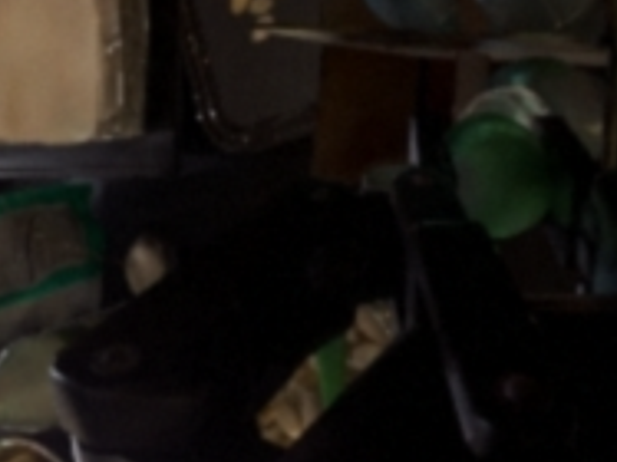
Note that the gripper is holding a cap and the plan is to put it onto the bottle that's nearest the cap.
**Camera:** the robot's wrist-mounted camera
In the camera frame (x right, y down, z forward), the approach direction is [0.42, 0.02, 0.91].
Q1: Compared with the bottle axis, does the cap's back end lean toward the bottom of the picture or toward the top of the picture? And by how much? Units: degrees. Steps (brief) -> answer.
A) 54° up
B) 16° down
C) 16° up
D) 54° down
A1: Leading end at [486, 158]
10 mm back along its center line: [493, 173]
If it were straight, that would be at [475, 162]
The difference has a component of 11.4 px toward the bottom of the picture
At about 4.21 px/mm, that's 11.4 / 4.21 = 2.7 mm
Its back end leans asin(2.7 / 10) = 16° that way, so its leading end points toward the top of the picture
So: B

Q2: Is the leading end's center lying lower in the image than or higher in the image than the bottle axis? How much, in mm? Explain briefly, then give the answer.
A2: Leading end at [486, 158], bottle at [492, 129]
Gap along the axis ≈ 16.5 mm
Pushed straight on, it lands at [501, 154]
Its miss has a component of 24.0 px toward the bottom of the picture
Scale that way ≈ 3.63 px/mm
Offset = 24.0 / 3.63 = 6.6 mm
So: 6.6 mm lower

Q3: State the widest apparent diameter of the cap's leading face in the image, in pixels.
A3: 99

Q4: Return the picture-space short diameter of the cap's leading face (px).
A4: 91

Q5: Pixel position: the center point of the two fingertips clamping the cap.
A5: [483, 150]

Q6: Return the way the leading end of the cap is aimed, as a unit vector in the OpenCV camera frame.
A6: [0.01, -0.25, 0.97]

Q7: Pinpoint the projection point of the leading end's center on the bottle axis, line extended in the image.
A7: [477, 132]

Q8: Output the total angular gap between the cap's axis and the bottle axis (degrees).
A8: 28
